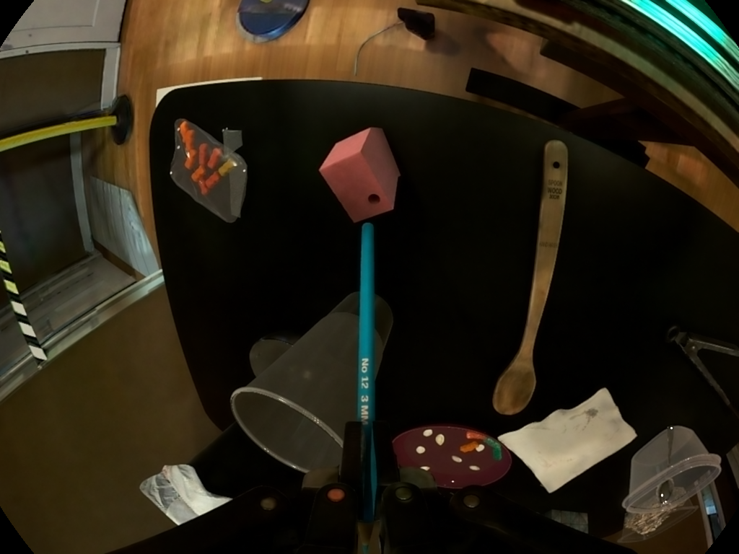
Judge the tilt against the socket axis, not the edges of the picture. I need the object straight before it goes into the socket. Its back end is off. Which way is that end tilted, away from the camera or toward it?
Away from the camera.

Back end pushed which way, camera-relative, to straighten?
Toward the camera.

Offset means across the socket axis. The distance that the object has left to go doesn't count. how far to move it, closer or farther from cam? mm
closer, 2 mm

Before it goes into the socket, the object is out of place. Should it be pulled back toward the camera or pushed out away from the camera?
Pulled back

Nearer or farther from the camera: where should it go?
nearer

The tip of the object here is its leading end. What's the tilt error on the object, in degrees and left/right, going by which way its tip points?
9° left
